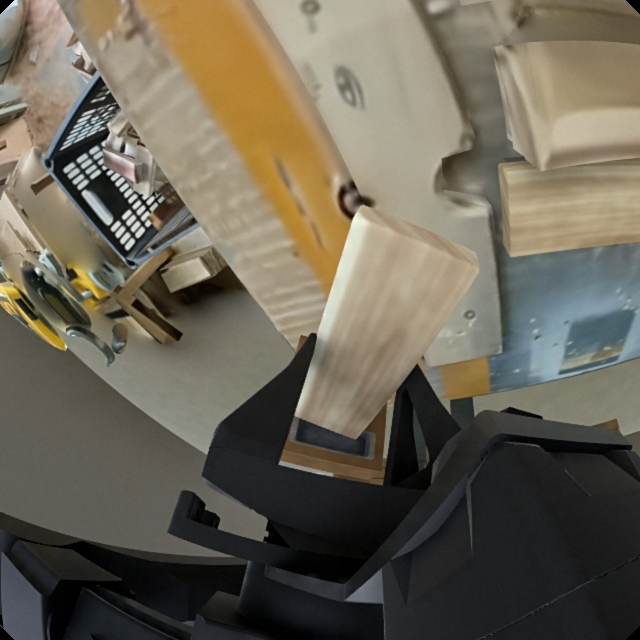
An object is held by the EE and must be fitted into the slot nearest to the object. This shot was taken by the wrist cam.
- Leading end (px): (326, 420)
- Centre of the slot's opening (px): (334, 437)
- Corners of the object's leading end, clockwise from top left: (298, 399), (360, 423), (356, 440), (291, 415)
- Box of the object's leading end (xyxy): [291, 399, 360, 440]
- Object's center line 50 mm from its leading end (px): (346, 383)
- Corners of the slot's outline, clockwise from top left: (300, 416), (370, 433), (368, 457), (294, 440)
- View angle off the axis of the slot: 24.5 degrees
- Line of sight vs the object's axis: 28.1 degrees
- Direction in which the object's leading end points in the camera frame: [-0.21, 0.68, 0.71]
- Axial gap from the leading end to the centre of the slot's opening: 1.3 mm
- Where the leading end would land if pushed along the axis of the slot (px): (326, 420)

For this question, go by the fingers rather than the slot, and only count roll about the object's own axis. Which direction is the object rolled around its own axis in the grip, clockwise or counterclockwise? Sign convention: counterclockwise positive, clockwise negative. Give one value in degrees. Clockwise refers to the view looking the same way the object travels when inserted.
-9.0

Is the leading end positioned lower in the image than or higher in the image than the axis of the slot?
Higher

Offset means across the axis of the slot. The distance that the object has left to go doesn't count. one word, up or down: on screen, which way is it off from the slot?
up

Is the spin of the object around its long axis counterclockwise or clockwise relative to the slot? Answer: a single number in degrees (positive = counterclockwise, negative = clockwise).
-8.7

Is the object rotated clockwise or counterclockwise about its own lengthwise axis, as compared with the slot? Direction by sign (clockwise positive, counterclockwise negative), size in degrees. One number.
8.7

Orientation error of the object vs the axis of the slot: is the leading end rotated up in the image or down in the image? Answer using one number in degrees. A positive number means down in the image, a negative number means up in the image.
1.9
